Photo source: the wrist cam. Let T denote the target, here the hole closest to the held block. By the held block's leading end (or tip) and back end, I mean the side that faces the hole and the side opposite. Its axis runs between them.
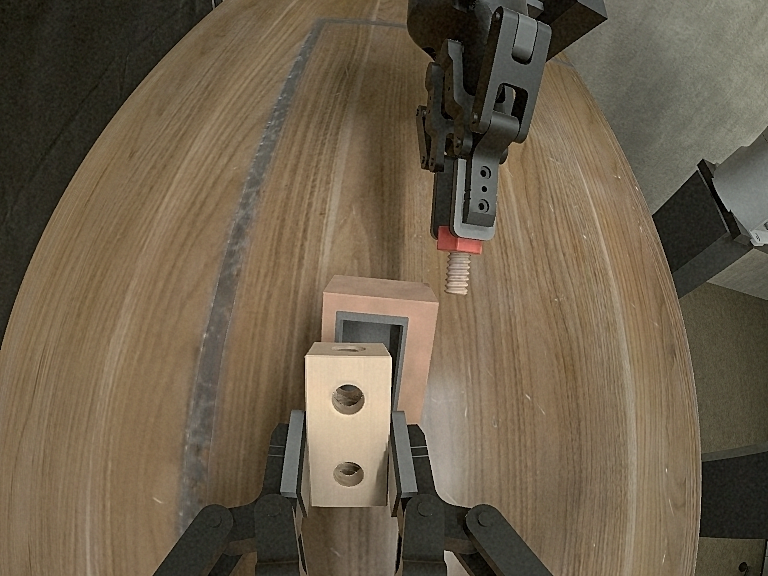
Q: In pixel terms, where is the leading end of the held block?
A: (348, 411)
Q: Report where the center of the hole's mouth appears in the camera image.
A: (366, 379)
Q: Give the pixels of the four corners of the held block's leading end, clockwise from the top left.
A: (313, 341), (383, 343), (380, 471), (316, 471)
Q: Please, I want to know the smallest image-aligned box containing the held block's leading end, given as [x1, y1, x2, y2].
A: [313, 341, 383, 471]
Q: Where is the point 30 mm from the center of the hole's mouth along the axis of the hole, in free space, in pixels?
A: (363, 411)
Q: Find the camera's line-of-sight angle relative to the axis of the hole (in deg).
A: 29°
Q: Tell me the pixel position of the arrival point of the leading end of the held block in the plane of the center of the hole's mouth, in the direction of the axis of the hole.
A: (353, 379)
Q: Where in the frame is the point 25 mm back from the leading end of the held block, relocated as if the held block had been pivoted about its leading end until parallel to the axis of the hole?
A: (342, 447)
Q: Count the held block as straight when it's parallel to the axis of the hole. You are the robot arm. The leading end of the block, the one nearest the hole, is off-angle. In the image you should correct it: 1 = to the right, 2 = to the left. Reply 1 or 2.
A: 1
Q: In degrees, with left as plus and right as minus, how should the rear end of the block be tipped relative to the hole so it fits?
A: +4°
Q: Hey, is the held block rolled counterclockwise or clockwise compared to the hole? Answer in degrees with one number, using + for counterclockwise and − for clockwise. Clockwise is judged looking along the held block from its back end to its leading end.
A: 3
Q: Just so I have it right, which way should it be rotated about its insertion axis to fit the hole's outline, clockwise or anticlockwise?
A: Clockwise
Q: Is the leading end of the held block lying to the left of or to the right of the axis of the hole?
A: left
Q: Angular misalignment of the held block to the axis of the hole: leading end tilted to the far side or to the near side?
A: far side
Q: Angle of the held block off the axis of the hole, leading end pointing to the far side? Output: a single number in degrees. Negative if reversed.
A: 14
